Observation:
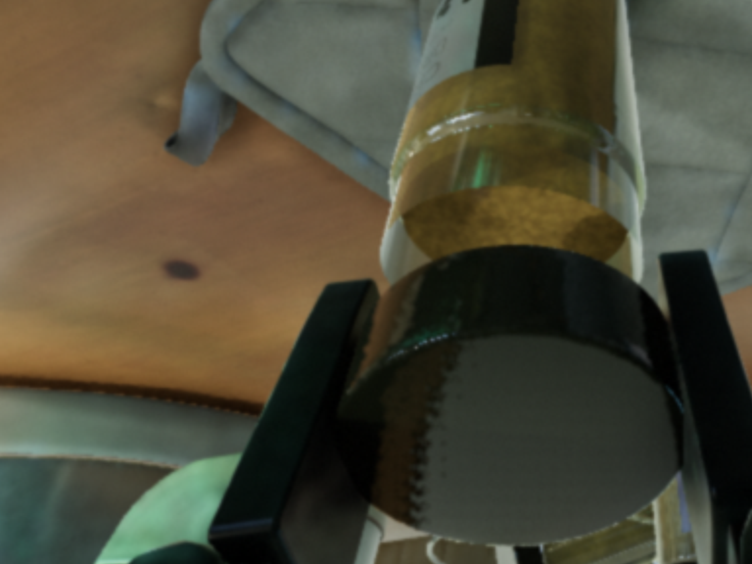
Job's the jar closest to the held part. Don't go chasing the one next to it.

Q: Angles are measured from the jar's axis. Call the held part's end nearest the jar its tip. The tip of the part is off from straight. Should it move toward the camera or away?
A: toward

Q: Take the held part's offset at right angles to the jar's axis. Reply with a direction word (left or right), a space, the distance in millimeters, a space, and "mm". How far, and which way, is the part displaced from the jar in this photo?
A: right 1.6 mm

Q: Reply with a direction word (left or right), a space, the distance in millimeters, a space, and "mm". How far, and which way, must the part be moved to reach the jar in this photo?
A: left 1.6 mm

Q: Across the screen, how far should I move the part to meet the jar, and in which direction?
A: 1.6 mm to the left

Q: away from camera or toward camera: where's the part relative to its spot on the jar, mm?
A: away from camera, 3.1 mm
